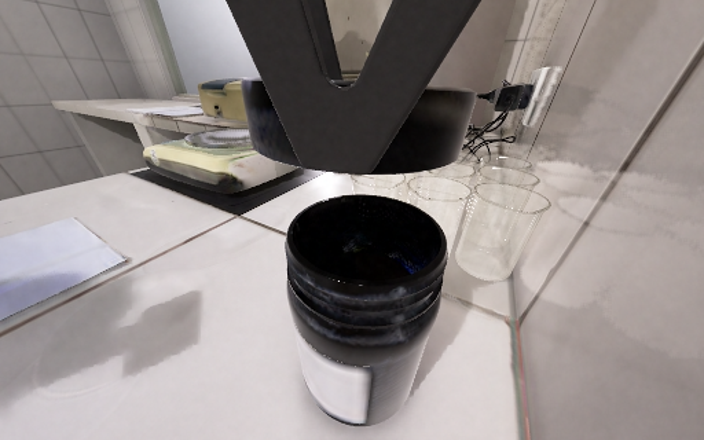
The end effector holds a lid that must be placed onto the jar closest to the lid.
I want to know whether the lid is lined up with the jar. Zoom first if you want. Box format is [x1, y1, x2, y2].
[240, 50, 550, 360]
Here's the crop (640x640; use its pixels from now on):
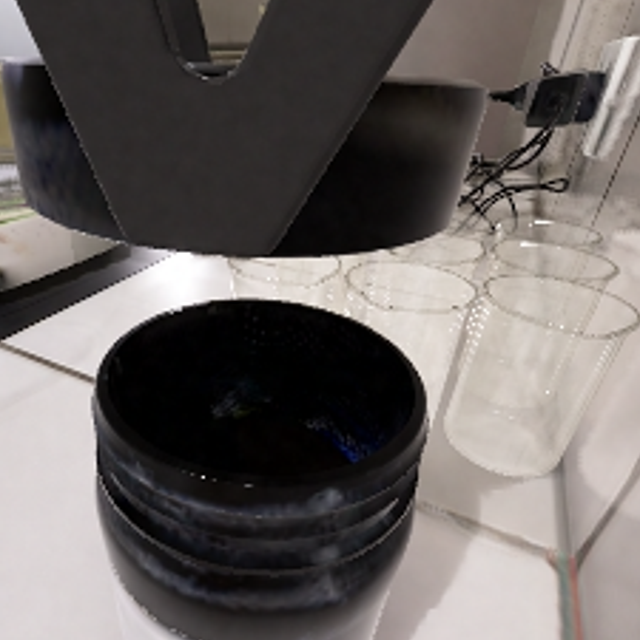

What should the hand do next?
Shift the lid 5 mm to the right and 8 mm toward the viewer. Then push it straight on.

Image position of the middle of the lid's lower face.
(237, 190)

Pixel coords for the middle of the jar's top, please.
(258, 363)

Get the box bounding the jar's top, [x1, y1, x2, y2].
[94, 297, 429, 487]

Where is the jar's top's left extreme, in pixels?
(98, 357)

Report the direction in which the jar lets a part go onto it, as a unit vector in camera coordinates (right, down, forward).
[-0.02, 0.85, 0.52]

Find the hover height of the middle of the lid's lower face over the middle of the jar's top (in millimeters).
28 mm

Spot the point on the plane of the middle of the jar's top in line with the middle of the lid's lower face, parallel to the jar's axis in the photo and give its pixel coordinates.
(234, 341)

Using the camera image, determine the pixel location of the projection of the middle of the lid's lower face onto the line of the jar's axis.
(268, 202)

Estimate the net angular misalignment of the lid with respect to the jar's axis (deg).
2°
